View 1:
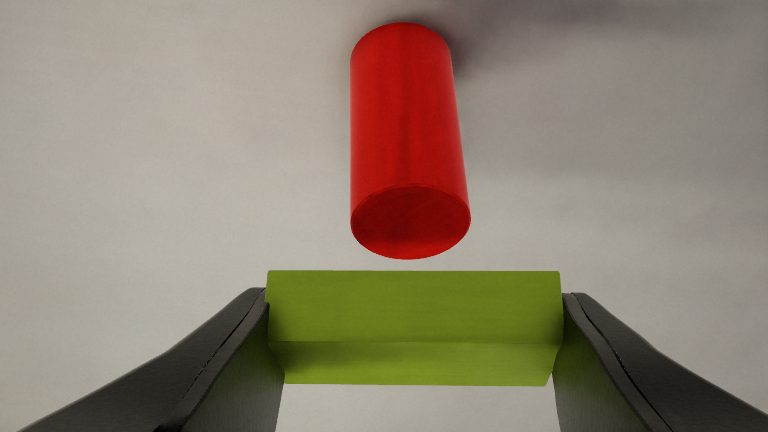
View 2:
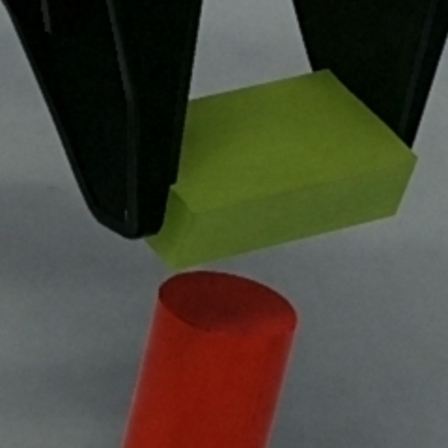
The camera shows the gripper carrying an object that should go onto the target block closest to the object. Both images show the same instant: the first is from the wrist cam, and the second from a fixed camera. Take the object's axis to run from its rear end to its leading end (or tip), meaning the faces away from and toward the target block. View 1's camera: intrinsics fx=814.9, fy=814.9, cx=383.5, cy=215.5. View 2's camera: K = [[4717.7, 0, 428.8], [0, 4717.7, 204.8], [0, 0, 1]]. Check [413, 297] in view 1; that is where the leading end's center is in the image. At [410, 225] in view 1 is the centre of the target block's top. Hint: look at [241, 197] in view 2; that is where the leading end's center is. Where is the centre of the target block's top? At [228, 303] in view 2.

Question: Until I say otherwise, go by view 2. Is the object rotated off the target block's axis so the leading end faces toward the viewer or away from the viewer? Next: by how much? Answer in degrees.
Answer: 11° away
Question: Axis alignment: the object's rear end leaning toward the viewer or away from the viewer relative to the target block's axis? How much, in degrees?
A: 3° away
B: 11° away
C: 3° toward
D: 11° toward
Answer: D
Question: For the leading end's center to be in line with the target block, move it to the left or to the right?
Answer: Right
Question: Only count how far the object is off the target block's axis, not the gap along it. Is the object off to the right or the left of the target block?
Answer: It's off to the left.
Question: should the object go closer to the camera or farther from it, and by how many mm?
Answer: closer to the camera, 1.4 mm
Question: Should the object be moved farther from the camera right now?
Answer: No
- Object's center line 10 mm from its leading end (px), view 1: [413, 349]
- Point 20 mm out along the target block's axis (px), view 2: [253, 199]
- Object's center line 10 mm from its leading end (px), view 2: [259, 151]
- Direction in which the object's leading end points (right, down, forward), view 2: [-0.32, 0.77, 0.56]
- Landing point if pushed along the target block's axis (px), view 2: [218, 297]
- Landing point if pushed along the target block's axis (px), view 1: [408, 217]
